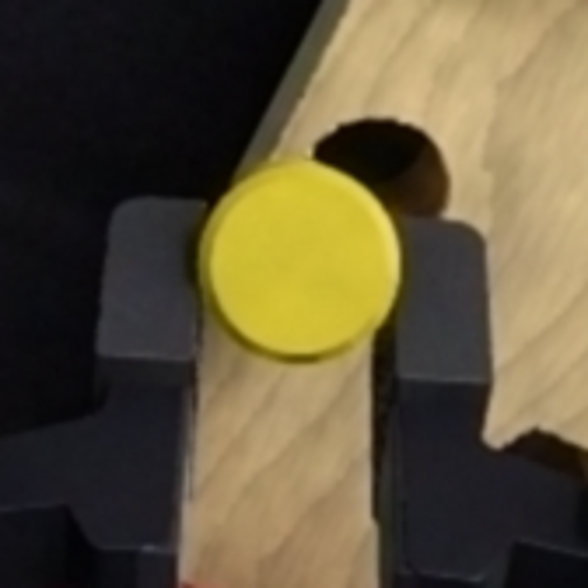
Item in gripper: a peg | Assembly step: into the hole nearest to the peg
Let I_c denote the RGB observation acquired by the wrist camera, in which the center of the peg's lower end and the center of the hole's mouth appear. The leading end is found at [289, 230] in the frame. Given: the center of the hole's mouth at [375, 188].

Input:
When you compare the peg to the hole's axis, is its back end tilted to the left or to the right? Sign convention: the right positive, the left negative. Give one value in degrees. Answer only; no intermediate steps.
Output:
2
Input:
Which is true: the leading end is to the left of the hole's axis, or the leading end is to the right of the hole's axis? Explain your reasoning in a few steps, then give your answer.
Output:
Leading end at [289, 230], hole at [375, 188]
Gap along the axis ≈ 7.8 mm
Pushed straight in, it lands at [289, 209]
Its miss has a component of 86.4 px to the left
Scale that way ≈ 8.98 px/mm
Offset = 86.4 / 8.98 = 9.6 mm
=> Left
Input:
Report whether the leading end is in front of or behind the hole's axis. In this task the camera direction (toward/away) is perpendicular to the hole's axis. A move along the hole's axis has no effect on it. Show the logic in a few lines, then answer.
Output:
Leading end at [289, 230], hole at [375, 188]
Gap along the axis ≈ 7.8 mm
Pushed straight in, it lands at [289, 209]
Its miss has a component of 15.7 px away from the viewer
Scale that way ≈ 8.6 px/mm
Offset = 15.7 / 8.6 = 1.8 mm
=> Behind
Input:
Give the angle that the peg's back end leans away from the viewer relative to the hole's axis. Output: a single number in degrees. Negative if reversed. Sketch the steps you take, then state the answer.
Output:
Leading end at [289, 230]
50 mm back along its center line: [298, 262]
If it were straight, that would be at [285, 414]
The difference has a component of 144.0 px toward the viewer
At about 11.74 px/mm, that's 144.0 / 11.74 = 12.3 mm
Its back end leans asin(12.3 / 50) = 14° that way, so its leading end points away from the viewer
=> -14
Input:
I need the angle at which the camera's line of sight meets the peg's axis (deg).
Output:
3°
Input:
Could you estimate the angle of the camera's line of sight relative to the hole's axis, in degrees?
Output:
16°
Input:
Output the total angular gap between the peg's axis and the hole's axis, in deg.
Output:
14°
